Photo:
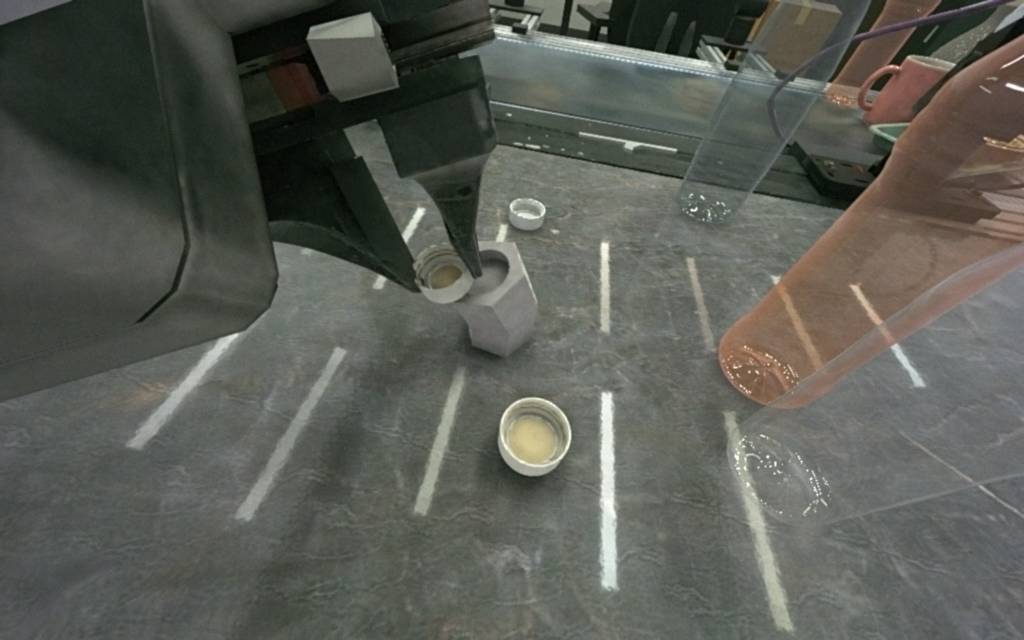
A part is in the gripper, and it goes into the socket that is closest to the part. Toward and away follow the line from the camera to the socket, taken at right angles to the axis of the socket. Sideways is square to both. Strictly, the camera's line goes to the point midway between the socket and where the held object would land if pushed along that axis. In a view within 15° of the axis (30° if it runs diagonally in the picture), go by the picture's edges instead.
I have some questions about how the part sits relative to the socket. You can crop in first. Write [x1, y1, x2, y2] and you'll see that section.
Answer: [350, 180, 540, 370]
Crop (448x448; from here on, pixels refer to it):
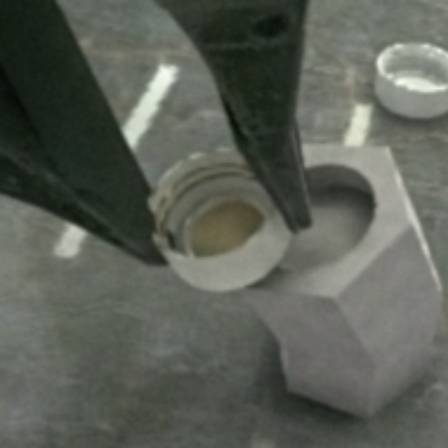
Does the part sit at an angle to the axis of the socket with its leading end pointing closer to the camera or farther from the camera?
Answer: farther
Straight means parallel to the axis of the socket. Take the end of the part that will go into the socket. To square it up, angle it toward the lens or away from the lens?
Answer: Toward the lens
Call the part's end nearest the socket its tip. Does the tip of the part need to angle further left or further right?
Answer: Further right
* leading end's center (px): (230, 238)
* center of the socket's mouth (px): (313, 215)
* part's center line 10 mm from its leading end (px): (216, 214)
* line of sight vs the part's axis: 38 degrees
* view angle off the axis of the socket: 43 degrees
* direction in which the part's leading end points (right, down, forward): [0.15, 0.44, 0.89]
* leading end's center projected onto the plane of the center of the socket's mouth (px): (237, 246)
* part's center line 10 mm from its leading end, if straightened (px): (211, 212)
